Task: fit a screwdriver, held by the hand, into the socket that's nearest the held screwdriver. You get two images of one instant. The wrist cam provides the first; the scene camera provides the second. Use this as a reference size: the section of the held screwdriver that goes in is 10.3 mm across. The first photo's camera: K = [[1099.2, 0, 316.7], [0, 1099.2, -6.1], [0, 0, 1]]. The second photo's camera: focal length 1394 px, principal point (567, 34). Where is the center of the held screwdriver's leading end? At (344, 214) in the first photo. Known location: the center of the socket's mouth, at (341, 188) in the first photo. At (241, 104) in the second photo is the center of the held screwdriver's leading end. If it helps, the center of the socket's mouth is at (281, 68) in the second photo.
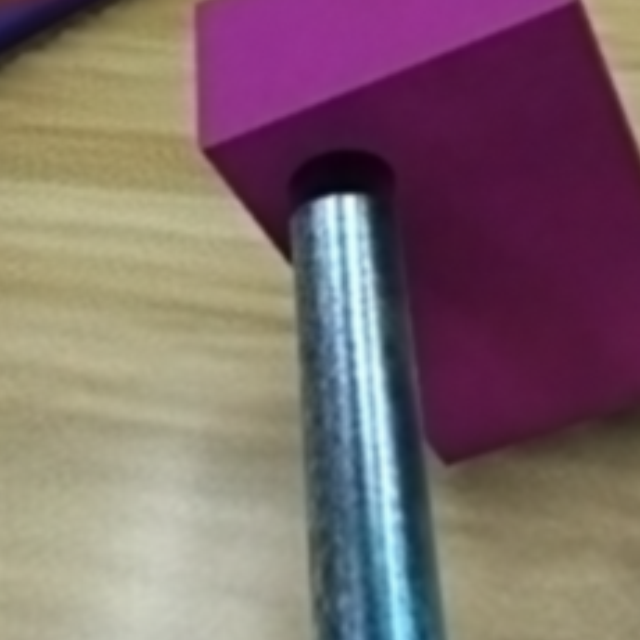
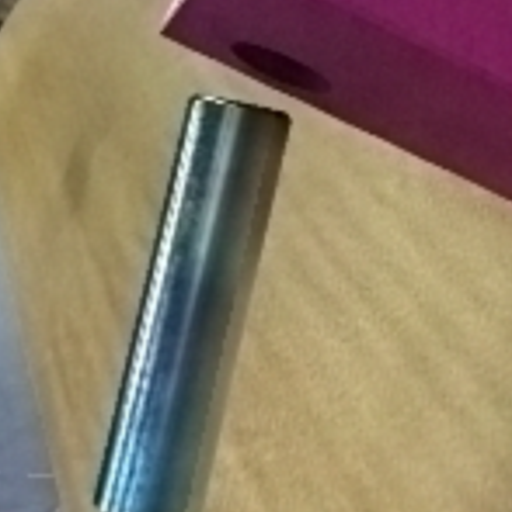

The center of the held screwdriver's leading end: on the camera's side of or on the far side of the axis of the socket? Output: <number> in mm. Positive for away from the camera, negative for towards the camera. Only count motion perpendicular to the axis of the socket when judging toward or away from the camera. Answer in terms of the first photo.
-2.1
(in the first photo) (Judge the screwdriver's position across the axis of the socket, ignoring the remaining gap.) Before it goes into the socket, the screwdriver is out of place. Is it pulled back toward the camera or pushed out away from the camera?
Pulled back
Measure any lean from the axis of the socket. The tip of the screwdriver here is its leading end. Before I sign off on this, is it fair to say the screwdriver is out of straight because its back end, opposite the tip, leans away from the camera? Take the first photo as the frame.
Yes
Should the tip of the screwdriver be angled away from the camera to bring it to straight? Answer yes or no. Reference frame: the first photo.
yes
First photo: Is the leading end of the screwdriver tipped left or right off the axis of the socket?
right
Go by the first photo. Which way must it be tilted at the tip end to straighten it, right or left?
left
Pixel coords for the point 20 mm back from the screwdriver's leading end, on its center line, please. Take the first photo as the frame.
(362, 430)
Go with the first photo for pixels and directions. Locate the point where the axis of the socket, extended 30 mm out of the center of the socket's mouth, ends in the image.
(386, 471)
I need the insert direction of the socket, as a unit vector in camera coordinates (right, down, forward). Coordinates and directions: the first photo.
[-0.10, -0.61, 0.78]
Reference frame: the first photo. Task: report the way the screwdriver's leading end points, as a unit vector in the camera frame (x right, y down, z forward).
[-0.06, -0.80, 0.59]
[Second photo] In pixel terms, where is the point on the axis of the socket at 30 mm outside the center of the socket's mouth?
(150, 346)
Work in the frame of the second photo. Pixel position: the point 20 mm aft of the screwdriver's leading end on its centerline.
(195, 302)
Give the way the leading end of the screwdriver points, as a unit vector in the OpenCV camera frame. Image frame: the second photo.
[0.19, -0.97, 0.13]
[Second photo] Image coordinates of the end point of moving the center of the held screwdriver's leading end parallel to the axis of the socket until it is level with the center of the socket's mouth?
(263, 58)
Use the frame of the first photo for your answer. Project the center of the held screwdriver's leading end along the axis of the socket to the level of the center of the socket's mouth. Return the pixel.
(337, 174)
